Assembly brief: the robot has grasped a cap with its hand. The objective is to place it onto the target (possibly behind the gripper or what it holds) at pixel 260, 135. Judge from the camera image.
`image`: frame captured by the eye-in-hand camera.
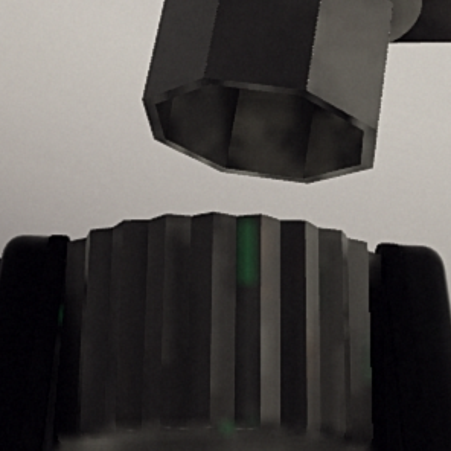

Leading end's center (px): x=219, y=268
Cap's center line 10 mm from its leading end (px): x=218, y=366
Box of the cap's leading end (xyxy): [57, 211, 383, 312]
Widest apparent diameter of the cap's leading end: 326 px
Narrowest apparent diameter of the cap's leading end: 101 px
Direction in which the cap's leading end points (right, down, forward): [0.02, -0.89, 0.45]
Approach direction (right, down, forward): [0.17, -0.89, 0.43]
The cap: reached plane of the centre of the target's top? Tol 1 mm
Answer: No
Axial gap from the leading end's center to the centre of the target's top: 17.2 mm
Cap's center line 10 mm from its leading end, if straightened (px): x=202, y=365
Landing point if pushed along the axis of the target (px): x=247, y=116
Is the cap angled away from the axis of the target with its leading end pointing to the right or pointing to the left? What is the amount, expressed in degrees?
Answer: 9° left
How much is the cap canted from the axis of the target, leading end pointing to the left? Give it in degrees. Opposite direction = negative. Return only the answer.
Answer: 9
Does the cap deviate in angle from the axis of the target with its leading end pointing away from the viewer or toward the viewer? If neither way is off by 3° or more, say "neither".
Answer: neither
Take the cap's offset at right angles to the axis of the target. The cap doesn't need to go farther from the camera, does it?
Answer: Yes, it does.
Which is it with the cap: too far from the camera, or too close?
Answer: Too close to the camera, 4.7 mm.
